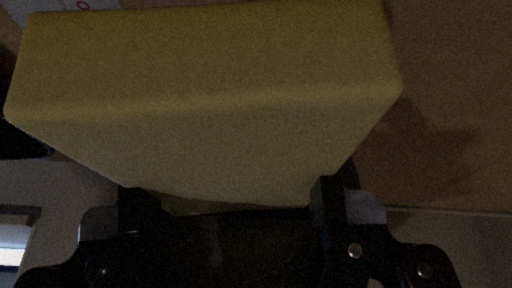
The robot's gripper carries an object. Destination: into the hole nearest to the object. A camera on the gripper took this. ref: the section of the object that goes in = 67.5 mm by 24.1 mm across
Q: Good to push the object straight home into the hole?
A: Not yet. Tilt the object's back end 5° away from the camera, pivoting on its leading end. Twist it 6° clockwise, as seen from its back end. Shift the object 3.0 mm right. Then guide it straight in.
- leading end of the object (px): [238, 189]
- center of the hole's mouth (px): [244, 189]
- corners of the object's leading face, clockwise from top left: [174, 172], [300, 164], [305, 208], [173, 216]
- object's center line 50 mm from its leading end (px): [229, 158]
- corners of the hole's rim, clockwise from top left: [179, 162], [312, 166], [314, 219], [171, 214]
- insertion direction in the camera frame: [0.01, 0.44, 0.90]
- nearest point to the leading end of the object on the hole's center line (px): [244, 188]
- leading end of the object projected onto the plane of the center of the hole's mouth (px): [238, 190]
